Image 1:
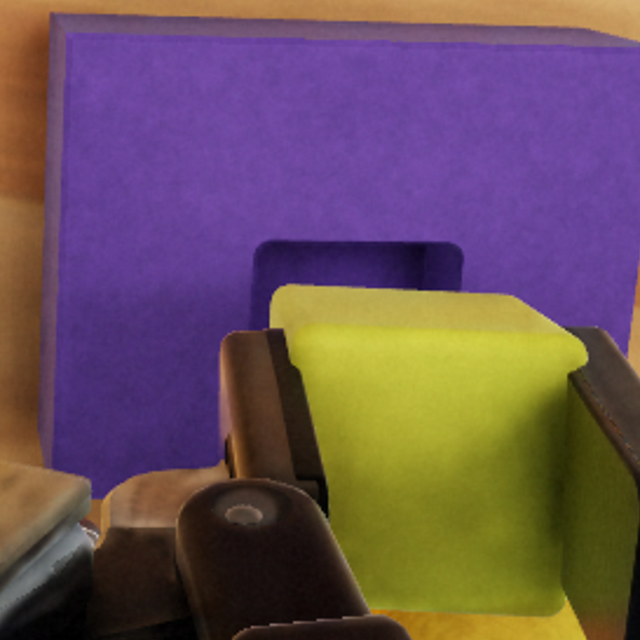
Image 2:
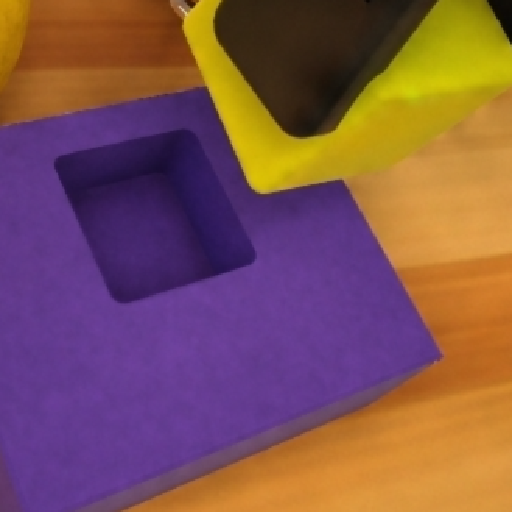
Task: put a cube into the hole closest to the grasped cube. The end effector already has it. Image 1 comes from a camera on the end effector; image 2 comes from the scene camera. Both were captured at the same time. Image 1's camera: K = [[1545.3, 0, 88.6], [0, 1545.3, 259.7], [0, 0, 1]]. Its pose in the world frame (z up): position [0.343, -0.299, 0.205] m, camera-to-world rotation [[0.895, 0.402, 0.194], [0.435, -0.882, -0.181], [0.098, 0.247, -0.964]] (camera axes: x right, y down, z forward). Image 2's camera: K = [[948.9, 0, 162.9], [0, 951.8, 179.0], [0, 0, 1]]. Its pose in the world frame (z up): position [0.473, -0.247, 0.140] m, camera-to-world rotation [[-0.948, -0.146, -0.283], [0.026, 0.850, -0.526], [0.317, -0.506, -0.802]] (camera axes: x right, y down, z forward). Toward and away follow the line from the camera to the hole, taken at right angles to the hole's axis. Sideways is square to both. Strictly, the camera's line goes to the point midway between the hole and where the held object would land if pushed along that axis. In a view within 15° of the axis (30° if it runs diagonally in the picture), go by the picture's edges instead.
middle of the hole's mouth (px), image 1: [352, 344]
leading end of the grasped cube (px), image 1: [387, 409]
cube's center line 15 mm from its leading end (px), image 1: [409, 441]
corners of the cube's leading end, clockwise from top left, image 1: [271, 282], [520, 293], [501, 533], [257, 521]
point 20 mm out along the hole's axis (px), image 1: [392, 390]
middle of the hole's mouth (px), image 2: [156, 210]
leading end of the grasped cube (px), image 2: [284, 99]
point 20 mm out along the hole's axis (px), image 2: [194, 151]
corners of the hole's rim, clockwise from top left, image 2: [50, 157], [191, 126], [260, 261], [115, 306]
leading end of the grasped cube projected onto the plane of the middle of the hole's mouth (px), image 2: [196, 221]
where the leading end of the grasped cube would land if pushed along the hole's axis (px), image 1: [309, 316]
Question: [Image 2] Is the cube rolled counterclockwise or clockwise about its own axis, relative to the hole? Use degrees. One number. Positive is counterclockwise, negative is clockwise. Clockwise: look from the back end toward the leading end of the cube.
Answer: 0
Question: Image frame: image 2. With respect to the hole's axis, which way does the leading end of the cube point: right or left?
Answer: left
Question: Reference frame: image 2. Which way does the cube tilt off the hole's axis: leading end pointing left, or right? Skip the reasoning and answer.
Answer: left
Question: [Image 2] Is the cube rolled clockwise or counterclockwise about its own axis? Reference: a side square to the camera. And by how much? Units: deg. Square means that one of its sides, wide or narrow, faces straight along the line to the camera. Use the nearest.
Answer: 24° clockwise
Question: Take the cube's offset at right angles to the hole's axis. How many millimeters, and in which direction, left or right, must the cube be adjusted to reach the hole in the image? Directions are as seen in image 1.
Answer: 6.4 mm, right
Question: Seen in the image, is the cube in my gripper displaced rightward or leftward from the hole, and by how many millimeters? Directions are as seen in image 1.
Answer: Leftward, 6.4 mm
